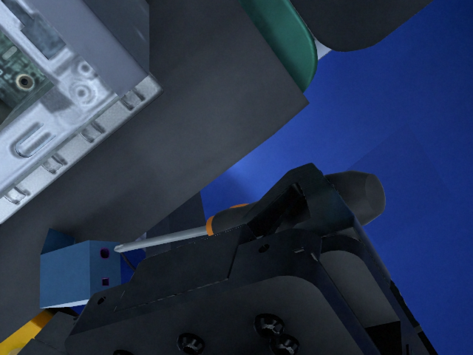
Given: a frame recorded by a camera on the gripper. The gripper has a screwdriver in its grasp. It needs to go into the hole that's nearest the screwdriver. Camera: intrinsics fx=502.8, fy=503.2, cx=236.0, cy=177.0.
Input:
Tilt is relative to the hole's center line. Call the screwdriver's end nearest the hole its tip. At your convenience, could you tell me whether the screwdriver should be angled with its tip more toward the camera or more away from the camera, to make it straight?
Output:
Toward

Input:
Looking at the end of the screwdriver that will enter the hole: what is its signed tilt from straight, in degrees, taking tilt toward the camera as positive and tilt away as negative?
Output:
-2°

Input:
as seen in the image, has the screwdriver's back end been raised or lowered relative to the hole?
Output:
it's been lowered.
